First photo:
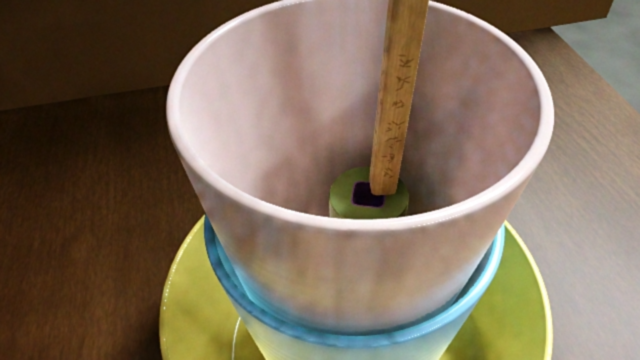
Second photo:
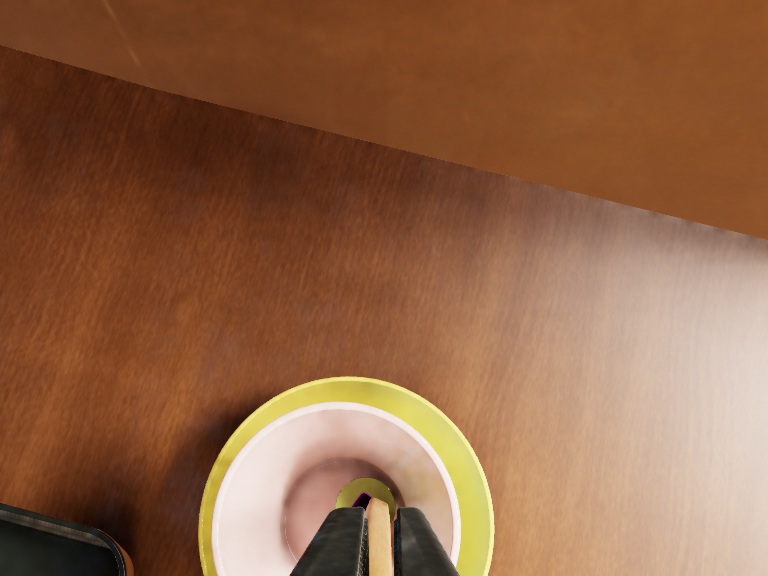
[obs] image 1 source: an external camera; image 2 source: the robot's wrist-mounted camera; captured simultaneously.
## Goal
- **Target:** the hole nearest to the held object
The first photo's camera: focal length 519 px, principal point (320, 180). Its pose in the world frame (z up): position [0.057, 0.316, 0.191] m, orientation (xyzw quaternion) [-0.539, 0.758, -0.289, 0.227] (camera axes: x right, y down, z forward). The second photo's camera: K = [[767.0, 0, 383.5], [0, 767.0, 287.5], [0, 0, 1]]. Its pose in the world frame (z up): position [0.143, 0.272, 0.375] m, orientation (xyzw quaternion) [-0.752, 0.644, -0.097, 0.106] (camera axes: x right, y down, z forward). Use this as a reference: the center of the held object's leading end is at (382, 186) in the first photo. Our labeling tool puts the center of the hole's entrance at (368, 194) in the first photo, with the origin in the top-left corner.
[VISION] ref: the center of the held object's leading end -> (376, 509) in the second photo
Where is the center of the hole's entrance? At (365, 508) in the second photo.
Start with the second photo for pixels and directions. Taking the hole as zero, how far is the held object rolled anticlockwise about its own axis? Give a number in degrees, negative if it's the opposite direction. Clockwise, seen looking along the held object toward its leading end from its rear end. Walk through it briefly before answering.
Across its leading end, its midline runs from (367, 505) to (385, 512)
Matched to the hole, that would run from (369, 503) to (384, 515)
So it's rolled about 14° anticlockwise
Final answer: 14

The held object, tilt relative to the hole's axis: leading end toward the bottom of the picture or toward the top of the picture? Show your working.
Leading end at (376, 509)
50 mm back along its center line: (375, 519)
If it were straight, that would be at (376, 507)
The difference has a component of 11.9 px toward the bottom of the picture
At about 3.46 px/mm, that's 11.9 / 3.46 = 3.4 mm
Its rear end leans asin(3.4 / 50) = 4° that way, so its leading end points toward the top of the picture
Final answer: up

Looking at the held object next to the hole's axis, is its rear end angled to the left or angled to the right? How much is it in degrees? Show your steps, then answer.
Leading end at (376, 509)
50 mm back along its center line: (375, 519)
If it were straight, that would be at (376, 507)
The difference has a component of 0.9 px to the left
At about 3.32 px/mm, that's 0.9 / 3.32 = 0.3 mm
Its rear end leans asin(0.3 / 50) = 0° that way
Final answer: 0 degrees
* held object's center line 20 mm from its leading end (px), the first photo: (389, 136)
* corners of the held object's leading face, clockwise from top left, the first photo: (368, 177), (392, 175), (396, 195), (371, 196)
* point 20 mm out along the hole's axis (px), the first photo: (371, 141)
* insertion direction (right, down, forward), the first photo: [0.03, 0.68, 0.73]
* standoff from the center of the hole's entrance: 1.4 mm
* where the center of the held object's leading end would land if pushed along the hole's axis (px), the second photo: (376, 509)
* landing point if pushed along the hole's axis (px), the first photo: (382, 189)
